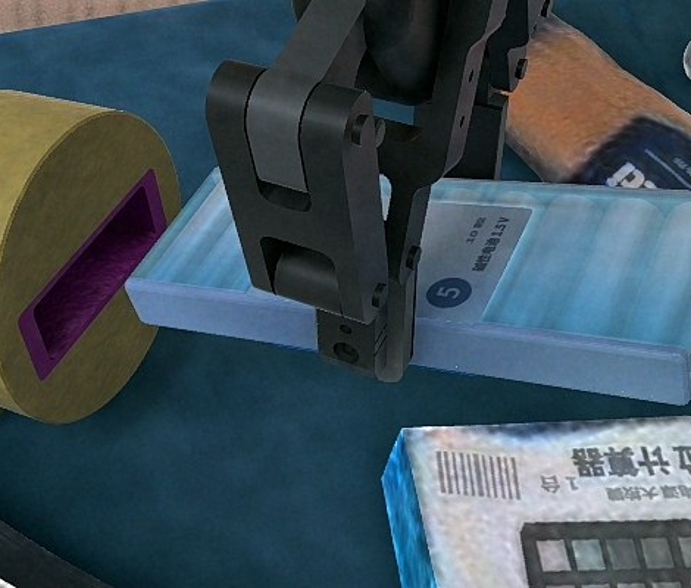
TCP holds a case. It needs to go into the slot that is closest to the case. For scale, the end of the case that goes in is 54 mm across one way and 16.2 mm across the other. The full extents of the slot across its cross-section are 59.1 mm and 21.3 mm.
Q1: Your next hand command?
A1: Swing the case's back end 7° down in the image and 8° away from the camera, pivoting on its leading end. Move the case 13.9 mm down in the image and 2.2 mm towards the camera. Then guide it straight in.
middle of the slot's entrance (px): x=98, y=270
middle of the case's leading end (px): x=177, y=241
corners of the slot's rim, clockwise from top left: x=143, y=183, x=156, y=236, x=51, y=363, x=31, y=310
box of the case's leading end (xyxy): [119, 164, 229, 324]
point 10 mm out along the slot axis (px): x=126, y=278
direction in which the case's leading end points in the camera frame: [-0.82, -0.10, 0.56]
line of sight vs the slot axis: 57°
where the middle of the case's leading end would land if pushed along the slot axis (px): x=114, y=226
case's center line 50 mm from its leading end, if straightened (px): x=335, y=280
